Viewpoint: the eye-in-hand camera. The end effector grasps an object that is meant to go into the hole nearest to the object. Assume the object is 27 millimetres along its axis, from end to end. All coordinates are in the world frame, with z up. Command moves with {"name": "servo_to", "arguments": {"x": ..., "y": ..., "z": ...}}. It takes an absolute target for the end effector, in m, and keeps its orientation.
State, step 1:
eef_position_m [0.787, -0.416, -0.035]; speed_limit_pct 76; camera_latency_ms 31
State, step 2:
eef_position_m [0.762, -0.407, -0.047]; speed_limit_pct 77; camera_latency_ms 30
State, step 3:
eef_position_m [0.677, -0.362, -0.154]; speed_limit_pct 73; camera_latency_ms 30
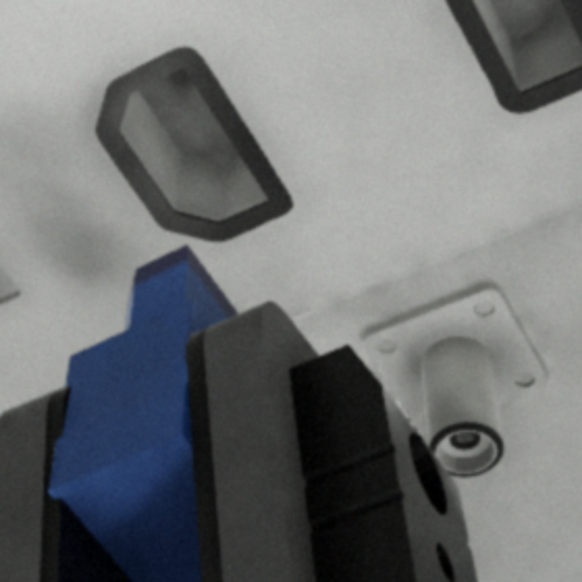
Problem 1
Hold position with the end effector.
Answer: {"name": "servo_to", "arguments": {"x": 0.677, "y": -0.362, "z": -0.154}}
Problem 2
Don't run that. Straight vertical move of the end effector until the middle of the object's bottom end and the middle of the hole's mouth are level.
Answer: {"name": "servo_to", "arguments": {"x": 0.677, "y": -0.362, "z": -0.185}}
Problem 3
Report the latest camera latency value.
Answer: 30 ms
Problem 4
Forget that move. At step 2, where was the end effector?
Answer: [0.762, -0.407, -0.047]
